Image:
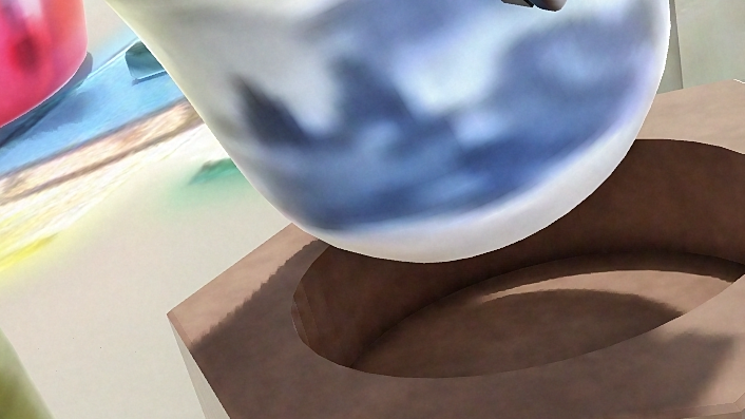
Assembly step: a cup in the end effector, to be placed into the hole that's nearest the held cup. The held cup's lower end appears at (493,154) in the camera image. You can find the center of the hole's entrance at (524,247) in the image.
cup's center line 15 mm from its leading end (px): (447,72)
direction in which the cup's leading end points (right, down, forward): [0.55, 0.63, 0.55]
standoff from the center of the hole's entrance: 8 mm
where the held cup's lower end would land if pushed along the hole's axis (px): (506,206)
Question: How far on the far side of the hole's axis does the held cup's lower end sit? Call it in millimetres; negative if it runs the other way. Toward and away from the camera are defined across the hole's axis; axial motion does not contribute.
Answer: 14
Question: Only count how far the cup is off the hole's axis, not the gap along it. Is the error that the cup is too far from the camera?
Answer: Yes
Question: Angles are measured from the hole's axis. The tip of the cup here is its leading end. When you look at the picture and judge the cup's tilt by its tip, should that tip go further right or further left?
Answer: The tip should go further left.
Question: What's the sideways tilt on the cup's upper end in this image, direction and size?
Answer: Left, 11.3°
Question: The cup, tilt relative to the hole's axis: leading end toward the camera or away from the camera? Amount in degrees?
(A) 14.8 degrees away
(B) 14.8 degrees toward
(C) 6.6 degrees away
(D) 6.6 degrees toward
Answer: A
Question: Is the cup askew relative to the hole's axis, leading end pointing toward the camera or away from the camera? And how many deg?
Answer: 14.8 degrees away
